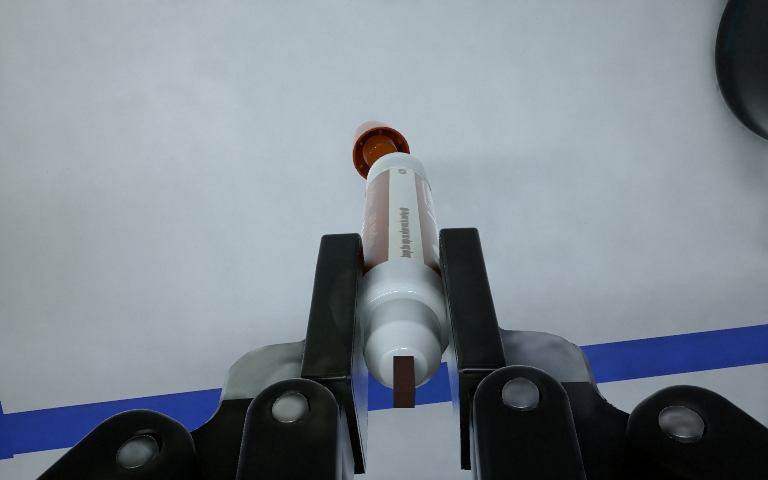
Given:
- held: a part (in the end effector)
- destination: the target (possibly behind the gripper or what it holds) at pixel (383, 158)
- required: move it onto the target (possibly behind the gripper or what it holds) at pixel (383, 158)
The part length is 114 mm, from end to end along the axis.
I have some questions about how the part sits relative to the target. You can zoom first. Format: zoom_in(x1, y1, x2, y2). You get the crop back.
zoom_in(320, 120, 430, 230)
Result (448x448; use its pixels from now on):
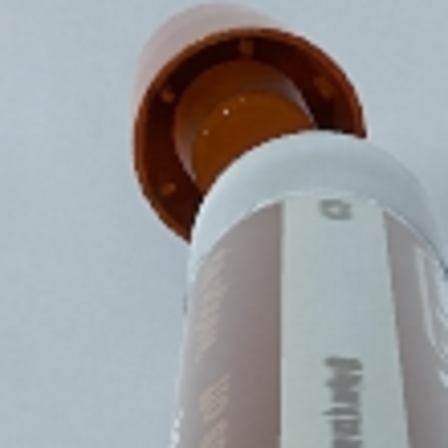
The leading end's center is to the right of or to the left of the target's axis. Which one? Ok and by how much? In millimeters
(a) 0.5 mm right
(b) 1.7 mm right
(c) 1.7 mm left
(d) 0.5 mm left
b
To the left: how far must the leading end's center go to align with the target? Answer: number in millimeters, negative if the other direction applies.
1.7
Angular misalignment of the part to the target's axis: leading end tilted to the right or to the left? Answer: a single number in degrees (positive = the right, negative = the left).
7
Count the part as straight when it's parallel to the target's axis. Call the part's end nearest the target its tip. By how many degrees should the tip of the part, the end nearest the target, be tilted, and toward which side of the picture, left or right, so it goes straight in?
7° to the left
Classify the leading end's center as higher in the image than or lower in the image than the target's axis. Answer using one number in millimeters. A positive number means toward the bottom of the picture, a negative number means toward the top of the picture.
2.3
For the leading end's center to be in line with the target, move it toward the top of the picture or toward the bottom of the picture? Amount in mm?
Up, 2.3 mm
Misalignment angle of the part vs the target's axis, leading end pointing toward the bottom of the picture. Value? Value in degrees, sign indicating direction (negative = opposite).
-2
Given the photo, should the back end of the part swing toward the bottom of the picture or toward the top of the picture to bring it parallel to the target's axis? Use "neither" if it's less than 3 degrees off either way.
neither
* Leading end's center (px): [317, 254]
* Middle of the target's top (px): [257, 158]
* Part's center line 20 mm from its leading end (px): [320, 339]
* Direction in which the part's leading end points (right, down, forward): [0.01, -0.34, 0.94]
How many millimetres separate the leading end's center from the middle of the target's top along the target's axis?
Can't tell exactly when looking along the axis: roughly 6 to 30 mm. A look from the side would help.
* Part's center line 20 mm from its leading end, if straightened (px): [359, 330]
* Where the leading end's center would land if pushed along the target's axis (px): [280, 187]
